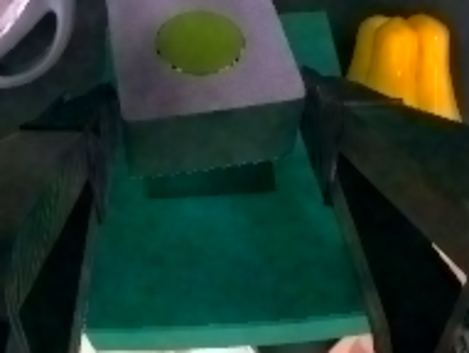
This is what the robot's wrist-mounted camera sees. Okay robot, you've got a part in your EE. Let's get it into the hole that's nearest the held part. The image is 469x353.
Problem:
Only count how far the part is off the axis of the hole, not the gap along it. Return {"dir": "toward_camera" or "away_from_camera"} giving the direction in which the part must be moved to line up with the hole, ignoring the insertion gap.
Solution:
{"dir": "away_from_camera"}
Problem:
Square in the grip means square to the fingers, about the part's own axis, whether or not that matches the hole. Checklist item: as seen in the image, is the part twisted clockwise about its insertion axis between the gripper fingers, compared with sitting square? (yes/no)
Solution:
No
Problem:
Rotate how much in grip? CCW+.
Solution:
-7°
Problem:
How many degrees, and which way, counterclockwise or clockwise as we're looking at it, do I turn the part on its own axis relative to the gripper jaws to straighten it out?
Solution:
7 degrees clockwise
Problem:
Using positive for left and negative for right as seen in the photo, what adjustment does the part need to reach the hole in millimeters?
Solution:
-2.0 mm
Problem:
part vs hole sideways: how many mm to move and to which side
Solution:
2.0 mm, right
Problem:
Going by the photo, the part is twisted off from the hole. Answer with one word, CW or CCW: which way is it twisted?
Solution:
CCW
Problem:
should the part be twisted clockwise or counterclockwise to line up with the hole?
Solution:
clockwise
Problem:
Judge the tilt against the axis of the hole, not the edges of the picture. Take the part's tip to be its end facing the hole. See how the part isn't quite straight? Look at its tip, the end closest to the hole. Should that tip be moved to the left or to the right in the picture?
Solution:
Right
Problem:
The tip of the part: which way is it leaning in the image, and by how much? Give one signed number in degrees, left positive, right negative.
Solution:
4°
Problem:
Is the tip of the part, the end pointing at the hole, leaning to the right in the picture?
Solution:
No
